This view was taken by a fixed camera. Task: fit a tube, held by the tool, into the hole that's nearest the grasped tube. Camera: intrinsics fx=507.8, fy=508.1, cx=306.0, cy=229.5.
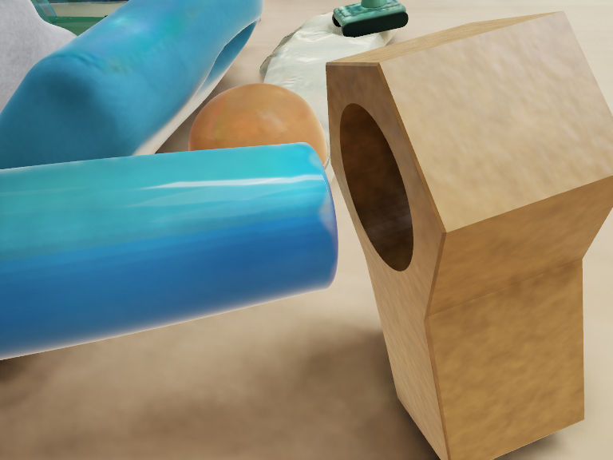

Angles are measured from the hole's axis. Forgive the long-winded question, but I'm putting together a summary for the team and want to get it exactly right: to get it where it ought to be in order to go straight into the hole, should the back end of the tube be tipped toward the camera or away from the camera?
Away
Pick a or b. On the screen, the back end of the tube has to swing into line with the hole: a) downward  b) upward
a
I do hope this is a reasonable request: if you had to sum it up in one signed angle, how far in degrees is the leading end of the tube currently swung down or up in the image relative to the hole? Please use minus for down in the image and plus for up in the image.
-9°
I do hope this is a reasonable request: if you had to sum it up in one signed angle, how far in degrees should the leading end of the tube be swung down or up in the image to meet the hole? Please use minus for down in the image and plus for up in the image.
+9°
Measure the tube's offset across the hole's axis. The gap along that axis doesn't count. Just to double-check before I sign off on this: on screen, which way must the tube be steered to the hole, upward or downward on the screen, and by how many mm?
Upward, 2 mm
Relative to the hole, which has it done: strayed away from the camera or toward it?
away
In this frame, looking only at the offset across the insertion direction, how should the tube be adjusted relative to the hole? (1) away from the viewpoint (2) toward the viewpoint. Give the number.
2
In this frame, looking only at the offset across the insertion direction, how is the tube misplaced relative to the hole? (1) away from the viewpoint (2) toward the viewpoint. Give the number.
1
